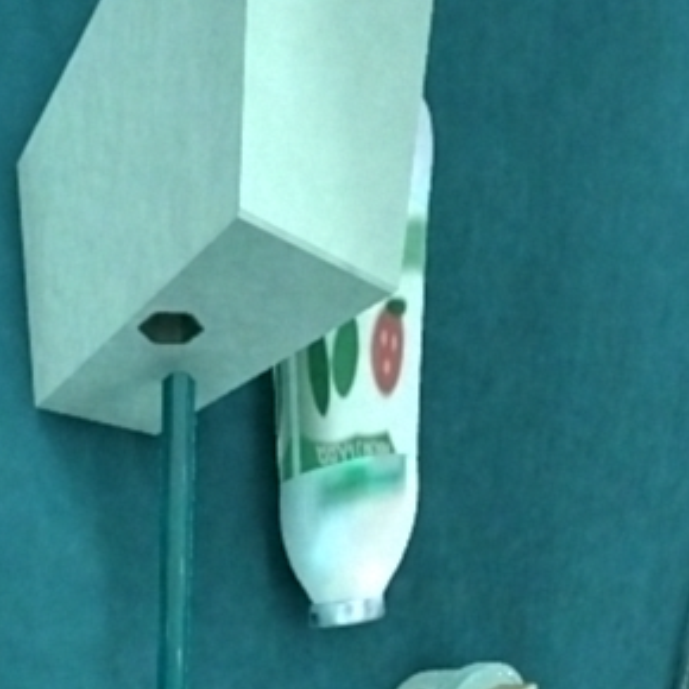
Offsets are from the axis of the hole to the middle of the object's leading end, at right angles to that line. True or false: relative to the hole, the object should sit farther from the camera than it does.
False
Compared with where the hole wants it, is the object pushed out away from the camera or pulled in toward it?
Pushed out
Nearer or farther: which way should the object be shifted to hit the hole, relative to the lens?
Nearer
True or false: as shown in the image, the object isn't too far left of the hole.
True
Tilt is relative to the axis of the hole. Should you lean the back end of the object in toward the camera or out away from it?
away
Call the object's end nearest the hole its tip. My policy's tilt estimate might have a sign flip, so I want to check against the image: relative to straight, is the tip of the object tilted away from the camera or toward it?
The tip is tilted away from the camera.
